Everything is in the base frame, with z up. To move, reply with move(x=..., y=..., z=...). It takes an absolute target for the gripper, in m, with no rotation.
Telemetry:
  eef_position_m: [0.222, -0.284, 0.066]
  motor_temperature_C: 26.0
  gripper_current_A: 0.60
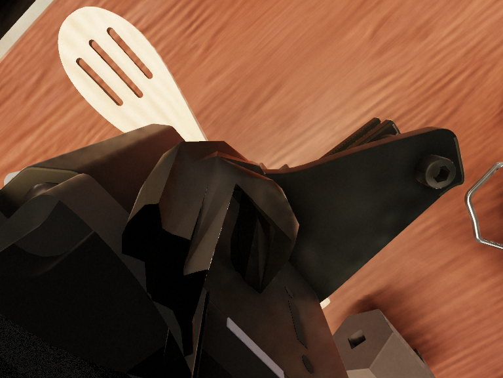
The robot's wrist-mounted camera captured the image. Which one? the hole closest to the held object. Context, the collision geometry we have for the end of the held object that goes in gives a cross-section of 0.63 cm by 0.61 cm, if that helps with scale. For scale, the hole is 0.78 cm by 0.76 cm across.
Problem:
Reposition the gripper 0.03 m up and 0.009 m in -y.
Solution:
move(x=0.222, y=-0.293, z=0.096)
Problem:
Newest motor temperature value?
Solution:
26.0 C
